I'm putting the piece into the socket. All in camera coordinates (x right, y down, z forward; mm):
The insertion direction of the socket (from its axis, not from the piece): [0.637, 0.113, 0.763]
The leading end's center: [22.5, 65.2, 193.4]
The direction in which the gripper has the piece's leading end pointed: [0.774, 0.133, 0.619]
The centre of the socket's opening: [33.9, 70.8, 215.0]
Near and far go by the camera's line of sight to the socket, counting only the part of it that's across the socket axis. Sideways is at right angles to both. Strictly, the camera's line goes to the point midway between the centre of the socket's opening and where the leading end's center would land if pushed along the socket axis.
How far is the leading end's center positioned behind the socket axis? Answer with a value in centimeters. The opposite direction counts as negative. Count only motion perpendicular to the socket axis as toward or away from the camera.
-0.58

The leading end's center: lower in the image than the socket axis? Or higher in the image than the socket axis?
higher

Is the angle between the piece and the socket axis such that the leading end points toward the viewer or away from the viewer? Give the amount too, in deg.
10° toward

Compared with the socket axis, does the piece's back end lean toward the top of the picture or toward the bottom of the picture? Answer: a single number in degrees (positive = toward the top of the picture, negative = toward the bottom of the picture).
+6
